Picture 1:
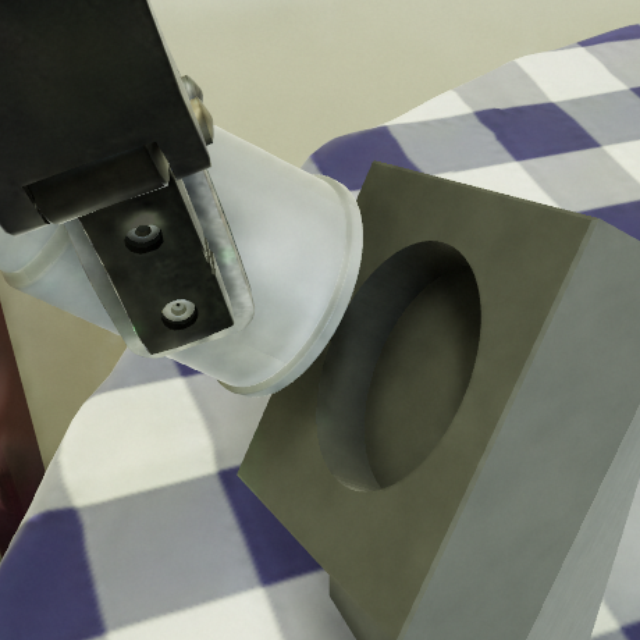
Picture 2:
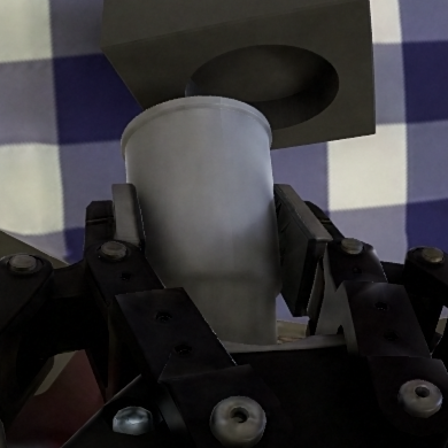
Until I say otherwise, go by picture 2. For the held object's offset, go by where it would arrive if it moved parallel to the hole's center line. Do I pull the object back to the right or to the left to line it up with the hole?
right
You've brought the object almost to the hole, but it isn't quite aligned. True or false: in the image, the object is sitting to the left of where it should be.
True
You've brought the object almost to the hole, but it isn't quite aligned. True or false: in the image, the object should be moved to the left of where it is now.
False
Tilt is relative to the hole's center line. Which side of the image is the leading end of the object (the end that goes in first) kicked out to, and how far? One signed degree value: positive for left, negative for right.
4°
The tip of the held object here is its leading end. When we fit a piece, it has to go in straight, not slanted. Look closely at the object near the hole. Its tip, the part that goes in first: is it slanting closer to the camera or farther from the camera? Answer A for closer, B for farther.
B
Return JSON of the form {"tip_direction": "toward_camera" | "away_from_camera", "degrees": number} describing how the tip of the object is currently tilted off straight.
{"tip_direction": "away_from_camera", "degrees": 4}
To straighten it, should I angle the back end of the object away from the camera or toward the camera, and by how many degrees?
Away from the camera, 4 degrees
